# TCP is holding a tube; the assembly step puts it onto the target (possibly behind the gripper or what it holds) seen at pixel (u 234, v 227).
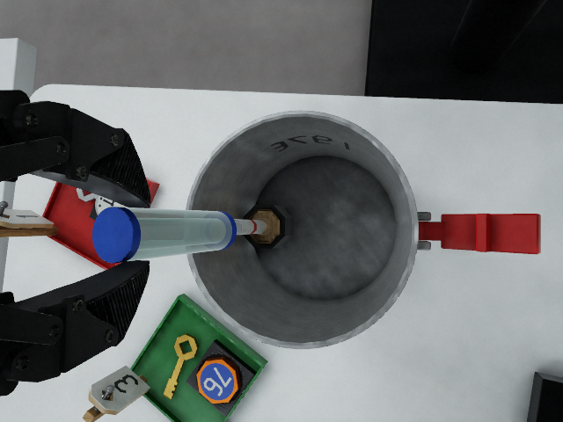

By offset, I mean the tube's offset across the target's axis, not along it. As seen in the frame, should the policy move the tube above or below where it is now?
Above

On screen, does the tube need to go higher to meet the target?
Yes

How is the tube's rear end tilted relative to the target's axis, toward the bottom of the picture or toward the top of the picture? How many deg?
down, 0.4°

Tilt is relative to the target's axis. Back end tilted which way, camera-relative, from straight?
Away from the camera.

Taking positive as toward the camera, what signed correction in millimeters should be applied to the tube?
+5.8 mm

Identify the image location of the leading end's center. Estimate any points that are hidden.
(220, 230)

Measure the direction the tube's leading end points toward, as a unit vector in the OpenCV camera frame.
[0.41, 0.02, 0.91]

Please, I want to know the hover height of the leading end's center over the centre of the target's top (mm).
14.2 mm

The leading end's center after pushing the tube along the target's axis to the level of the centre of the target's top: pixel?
(227, 230)

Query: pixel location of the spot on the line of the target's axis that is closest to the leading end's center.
(227, 227)

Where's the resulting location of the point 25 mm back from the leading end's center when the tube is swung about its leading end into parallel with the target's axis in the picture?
(205, 231)
